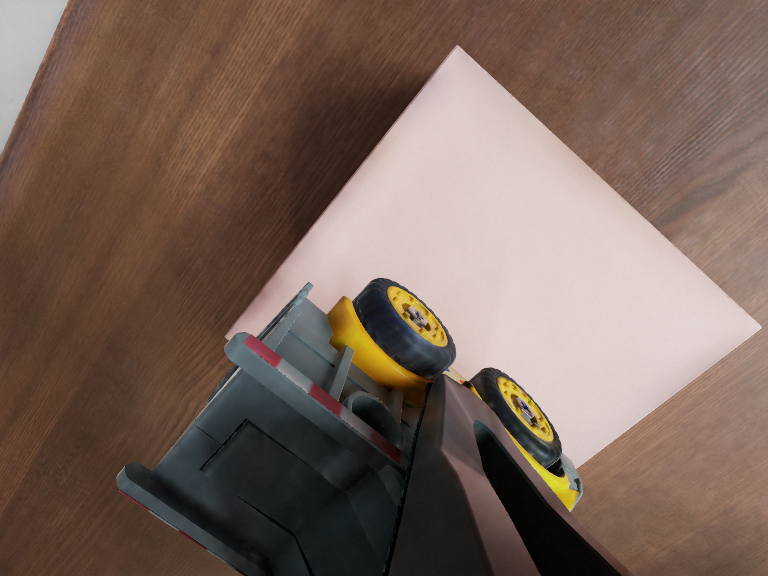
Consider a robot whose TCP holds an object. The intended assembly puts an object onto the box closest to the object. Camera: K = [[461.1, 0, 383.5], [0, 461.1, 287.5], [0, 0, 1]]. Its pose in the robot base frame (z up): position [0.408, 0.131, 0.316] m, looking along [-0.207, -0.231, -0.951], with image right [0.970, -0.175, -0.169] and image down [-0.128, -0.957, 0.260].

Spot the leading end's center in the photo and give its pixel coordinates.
(403, 398)
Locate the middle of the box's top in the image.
(465, 332)
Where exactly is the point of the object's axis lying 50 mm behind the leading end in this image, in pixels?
(392, 519)
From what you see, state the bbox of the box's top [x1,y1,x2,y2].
[222, 42, 765, 550]
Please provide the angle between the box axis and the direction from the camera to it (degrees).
21 degrees
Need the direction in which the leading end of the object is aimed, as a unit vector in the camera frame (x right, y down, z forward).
[0.09, -0.34, 0.94]
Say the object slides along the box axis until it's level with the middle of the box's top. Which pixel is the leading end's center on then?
(423, 322)
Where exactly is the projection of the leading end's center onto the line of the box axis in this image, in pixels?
(464, 414)
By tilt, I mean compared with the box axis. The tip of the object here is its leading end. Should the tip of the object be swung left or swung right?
It should be swung right.
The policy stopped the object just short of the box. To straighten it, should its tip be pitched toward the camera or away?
Its tip should be pitched away from the camera.
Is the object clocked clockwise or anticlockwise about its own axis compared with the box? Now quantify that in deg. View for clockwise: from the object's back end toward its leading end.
Clockwise, 1 degree
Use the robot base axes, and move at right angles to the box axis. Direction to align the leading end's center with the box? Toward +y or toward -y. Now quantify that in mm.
-y, 7.5 mm
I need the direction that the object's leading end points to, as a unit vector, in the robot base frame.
[-0.06, 0.09, -0.99]
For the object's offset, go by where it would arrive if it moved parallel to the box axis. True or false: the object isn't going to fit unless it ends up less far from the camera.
False
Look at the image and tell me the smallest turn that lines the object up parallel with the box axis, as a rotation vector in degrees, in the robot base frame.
[-5, -4, 0]
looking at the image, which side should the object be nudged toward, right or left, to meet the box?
right
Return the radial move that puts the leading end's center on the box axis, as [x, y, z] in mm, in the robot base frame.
[19.4, -7.5, 0.0]
